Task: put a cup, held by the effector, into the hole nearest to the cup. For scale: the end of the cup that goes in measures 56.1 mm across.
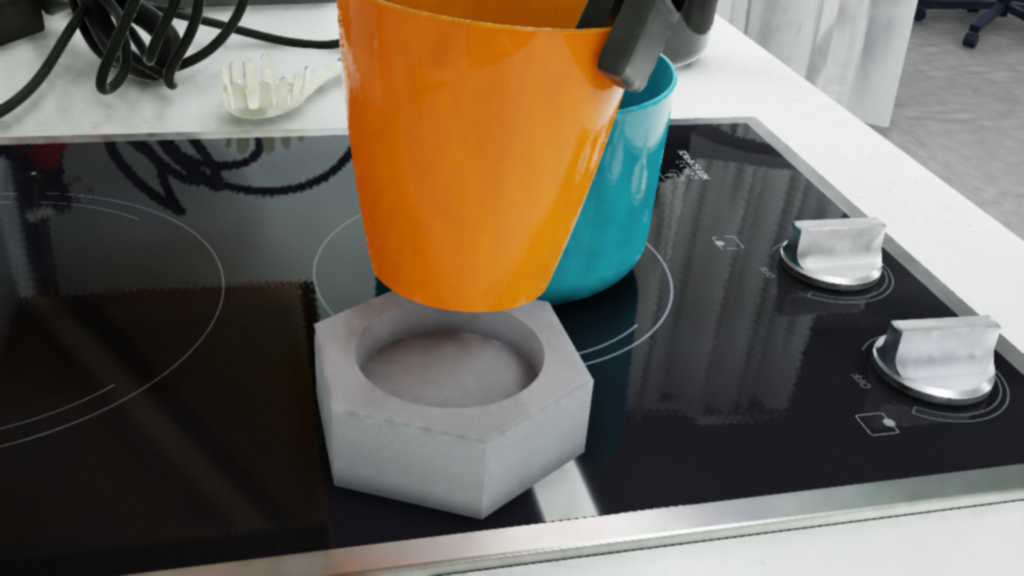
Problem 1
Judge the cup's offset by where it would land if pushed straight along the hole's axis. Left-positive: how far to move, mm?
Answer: 2.1 mm
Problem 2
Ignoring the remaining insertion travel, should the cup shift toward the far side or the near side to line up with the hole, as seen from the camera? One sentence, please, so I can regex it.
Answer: It should shift toward the far side.
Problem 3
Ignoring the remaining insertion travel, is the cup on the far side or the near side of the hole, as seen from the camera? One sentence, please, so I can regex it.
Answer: It is on the near side.
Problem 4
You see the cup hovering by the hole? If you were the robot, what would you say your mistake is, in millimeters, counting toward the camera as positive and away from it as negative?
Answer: +2.0 mm
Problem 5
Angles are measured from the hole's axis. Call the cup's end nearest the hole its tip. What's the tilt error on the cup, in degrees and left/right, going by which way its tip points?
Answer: 3° left
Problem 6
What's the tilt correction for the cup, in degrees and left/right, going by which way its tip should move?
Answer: 3° right
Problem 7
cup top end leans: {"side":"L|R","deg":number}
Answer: {"side":"R","deg":3}
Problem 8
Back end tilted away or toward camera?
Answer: away
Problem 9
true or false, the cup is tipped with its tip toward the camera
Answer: true
